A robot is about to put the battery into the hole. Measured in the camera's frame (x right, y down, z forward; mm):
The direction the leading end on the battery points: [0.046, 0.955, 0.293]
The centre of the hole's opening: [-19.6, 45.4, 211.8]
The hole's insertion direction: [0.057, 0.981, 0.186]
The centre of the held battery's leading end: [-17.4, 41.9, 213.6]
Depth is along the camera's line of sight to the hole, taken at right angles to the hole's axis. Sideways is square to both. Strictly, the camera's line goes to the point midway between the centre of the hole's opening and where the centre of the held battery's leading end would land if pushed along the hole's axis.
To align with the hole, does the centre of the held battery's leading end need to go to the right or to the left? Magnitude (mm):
left, 2.7 mm
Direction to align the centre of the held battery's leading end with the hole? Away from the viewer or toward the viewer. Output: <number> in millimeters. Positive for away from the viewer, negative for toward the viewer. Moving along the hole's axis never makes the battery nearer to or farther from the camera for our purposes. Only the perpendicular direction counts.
-2.1
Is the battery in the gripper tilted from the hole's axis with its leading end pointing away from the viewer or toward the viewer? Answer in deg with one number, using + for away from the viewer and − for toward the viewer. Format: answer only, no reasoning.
6
